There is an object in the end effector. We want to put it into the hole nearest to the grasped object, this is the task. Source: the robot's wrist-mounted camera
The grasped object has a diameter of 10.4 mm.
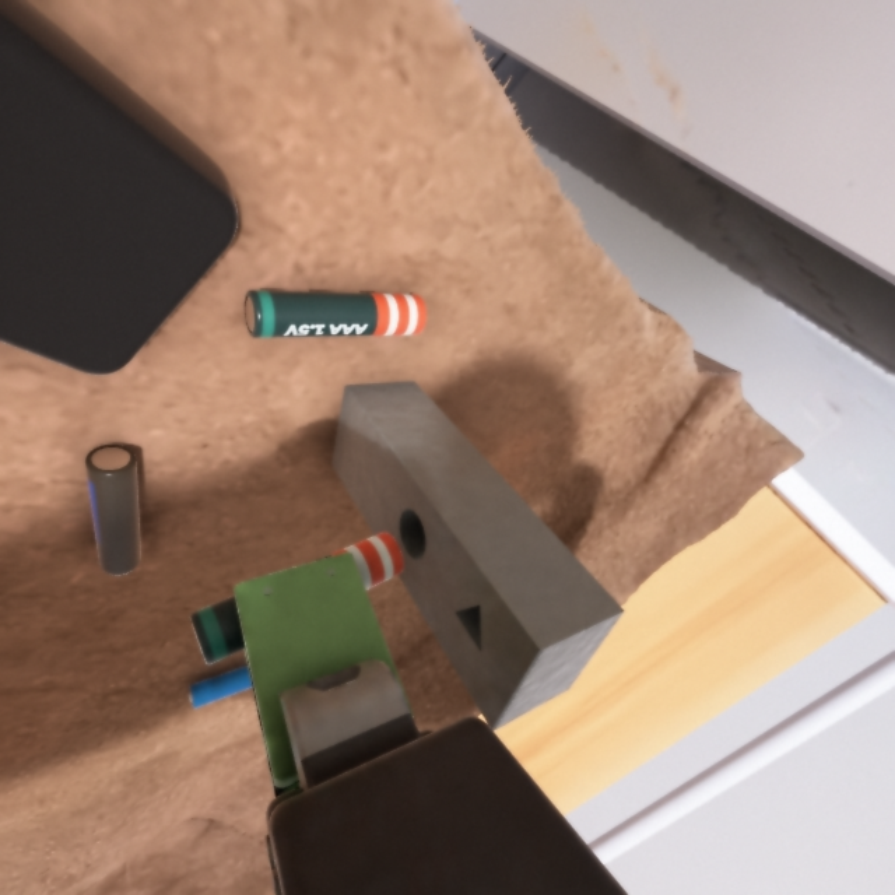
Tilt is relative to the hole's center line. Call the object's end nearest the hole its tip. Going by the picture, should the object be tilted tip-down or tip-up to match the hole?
tip-down
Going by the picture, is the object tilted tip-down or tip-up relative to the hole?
tip-up
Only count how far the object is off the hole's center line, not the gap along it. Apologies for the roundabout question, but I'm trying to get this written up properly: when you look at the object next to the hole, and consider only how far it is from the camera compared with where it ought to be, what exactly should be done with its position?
Move it farther from the camera
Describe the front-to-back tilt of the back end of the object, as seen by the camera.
Leaning away from the camera
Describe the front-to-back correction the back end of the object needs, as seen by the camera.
Leaning toward the camera
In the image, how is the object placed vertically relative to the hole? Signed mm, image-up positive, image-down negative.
-2.8 mm
